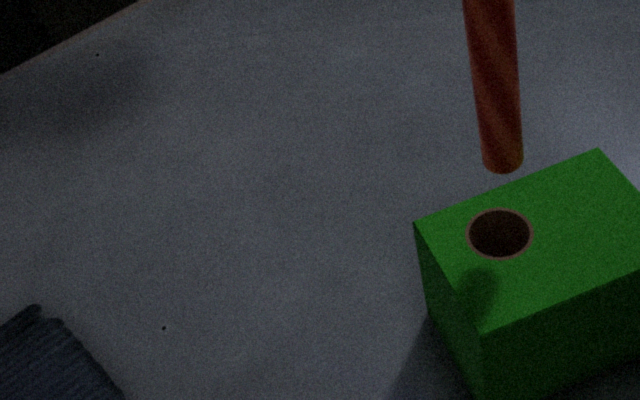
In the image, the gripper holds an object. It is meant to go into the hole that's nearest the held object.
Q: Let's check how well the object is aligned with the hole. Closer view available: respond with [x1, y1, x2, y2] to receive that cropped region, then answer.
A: [300, 40, 610, 350]
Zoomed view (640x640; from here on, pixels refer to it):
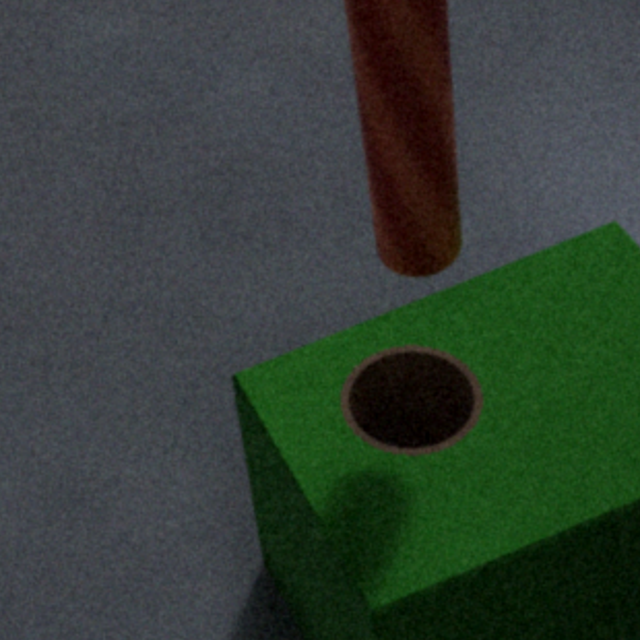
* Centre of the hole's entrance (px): [410, 398]
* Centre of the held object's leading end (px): [419, 246]
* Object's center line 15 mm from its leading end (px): [409, 150]
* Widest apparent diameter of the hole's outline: 125 px
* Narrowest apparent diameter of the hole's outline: 96 px
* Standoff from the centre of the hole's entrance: 2.15 cm
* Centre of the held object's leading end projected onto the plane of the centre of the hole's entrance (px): [422, 375]
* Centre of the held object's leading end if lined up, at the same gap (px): [406, 270]
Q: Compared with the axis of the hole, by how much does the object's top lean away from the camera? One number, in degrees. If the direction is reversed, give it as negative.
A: -5
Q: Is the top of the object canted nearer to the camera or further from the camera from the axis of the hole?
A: Nearer
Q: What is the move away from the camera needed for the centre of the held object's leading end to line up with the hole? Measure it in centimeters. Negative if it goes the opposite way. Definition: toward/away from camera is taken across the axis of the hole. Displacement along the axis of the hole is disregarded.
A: -0.33
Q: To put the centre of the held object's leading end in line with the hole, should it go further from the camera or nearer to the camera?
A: Nearer
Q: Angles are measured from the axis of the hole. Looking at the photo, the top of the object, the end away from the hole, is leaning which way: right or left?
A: left
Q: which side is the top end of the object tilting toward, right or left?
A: left
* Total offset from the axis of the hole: 0.35 cm
